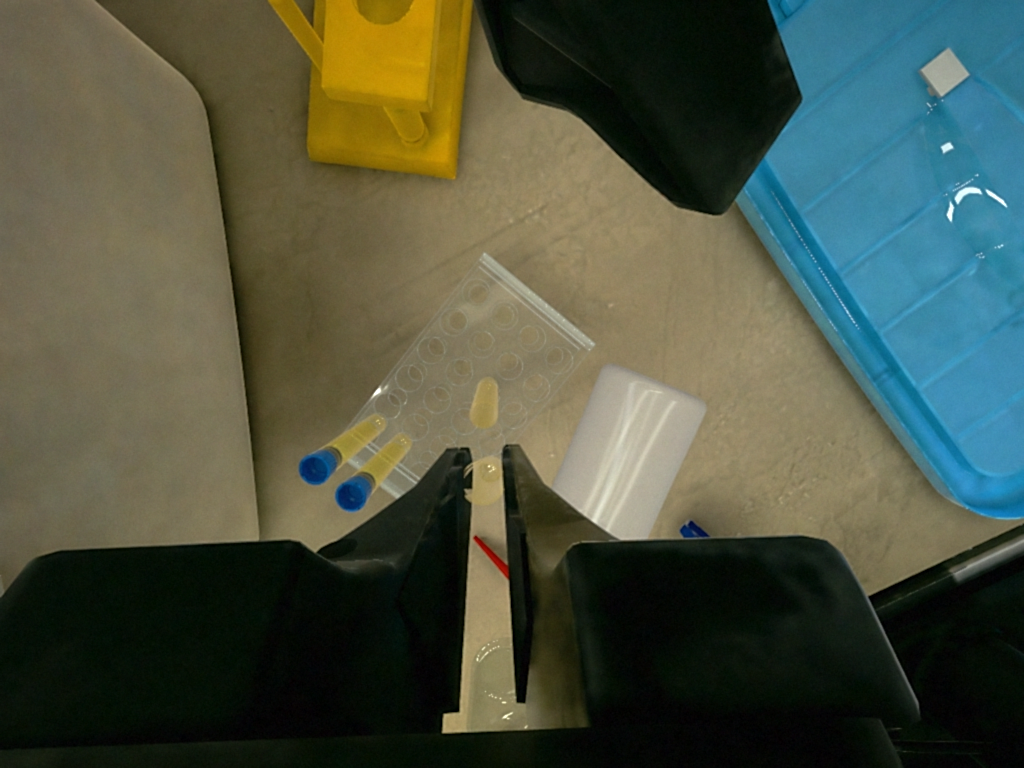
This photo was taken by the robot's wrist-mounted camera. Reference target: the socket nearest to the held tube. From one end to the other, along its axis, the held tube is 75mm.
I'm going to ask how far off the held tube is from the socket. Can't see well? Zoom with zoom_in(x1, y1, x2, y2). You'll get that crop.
zoom_in(430, 390, 570, 530)
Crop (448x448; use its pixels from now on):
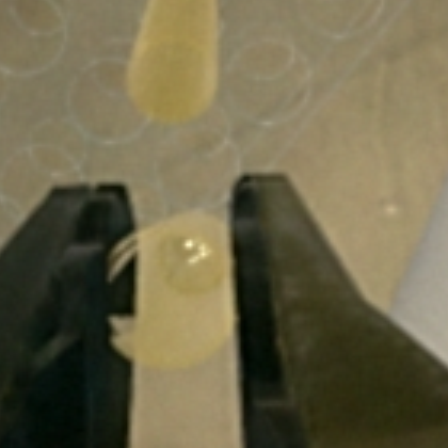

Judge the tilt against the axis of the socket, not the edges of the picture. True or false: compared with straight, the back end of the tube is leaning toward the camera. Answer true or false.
true

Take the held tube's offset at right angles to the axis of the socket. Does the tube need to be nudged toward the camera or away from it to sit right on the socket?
Away from it

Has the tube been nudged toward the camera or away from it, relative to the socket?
Toward it

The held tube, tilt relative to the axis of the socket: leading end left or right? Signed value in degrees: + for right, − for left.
+2

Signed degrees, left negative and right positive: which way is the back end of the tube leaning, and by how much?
-2°

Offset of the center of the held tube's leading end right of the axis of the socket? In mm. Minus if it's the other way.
+0.4
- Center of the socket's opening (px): (197, 168)
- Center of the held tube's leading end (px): (195, 254)
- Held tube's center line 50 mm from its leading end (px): (180, 278)
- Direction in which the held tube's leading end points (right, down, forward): [-0.01, 0.13, 0.99]
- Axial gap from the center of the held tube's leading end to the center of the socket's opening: 50.9 mm
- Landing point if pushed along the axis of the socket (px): (200, 154)
